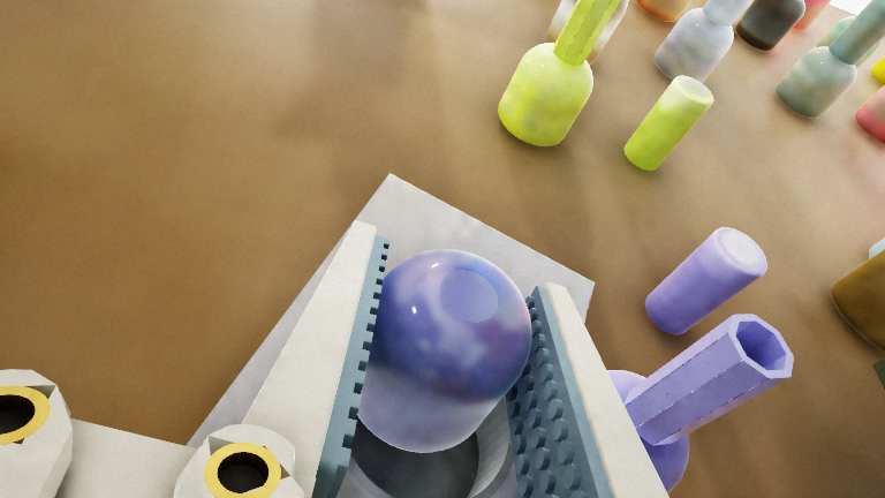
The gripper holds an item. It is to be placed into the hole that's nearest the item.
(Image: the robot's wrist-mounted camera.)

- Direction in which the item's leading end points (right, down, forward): [-0.30, 0.61, 0.74]
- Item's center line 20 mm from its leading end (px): x=446, y=333
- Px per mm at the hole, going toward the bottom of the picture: 4.8
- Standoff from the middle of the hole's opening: 2.1 mm
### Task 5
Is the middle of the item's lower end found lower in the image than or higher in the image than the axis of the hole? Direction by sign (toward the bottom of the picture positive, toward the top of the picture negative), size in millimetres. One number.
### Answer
-5.4
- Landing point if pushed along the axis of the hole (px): x=413, y=386
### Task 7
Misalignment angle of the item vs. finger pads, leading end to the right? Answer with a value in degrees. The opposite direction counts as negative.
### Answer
0.9
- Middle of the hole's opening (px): x=428, y=413
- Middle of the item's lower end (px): x=416, y=382
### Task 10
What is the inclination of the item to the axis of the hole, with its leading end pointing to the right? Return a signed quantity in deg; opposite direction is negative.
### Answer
0.8
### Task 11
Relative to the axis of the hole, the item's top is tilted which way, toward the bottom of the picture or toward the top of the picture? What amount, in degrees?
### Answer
Up, 0.6°
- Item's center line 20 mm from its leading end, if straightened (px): x=447, y=334
